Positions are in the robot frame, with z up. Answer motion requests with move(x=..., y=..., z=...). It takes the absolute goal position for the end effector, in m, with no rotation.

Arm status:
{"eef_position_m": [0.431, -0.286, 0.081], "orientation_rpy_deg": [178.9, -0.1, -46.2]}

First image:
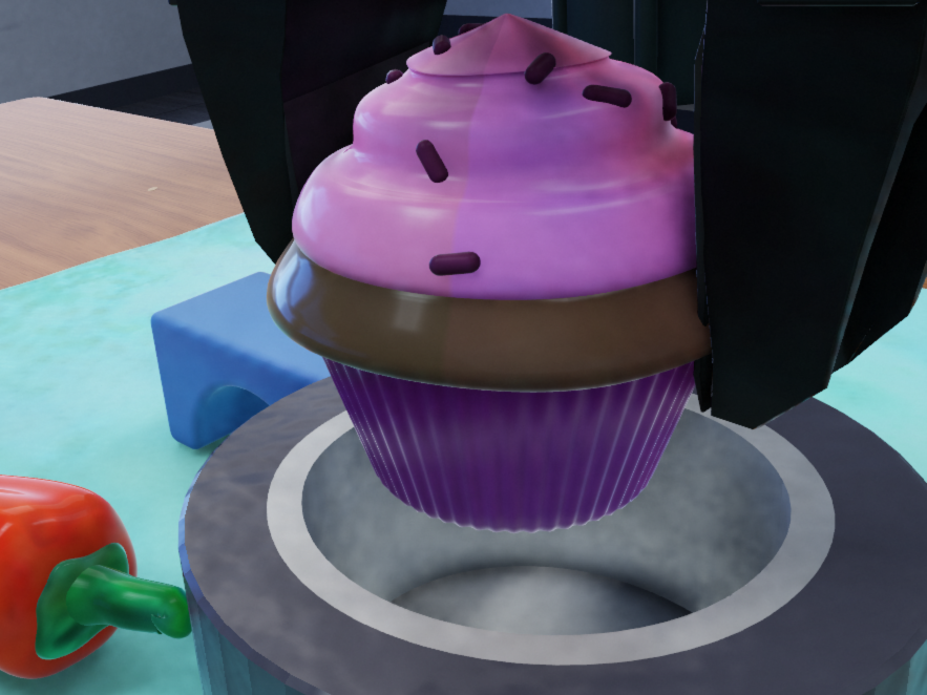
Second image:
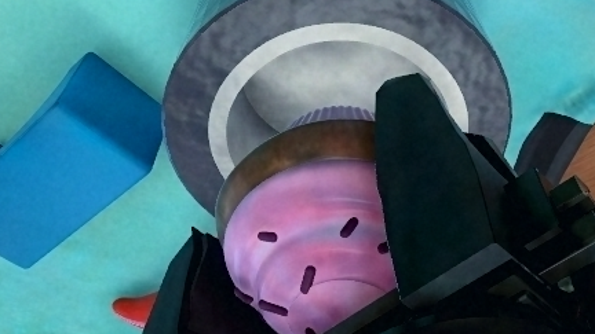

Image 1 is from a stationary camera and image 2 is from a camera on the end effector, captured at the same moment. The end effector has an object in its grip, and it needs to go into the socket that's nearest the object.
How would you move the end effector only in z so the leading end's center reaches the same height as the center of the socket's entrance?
move(x=0.431, y=-0.286, z=0.078)
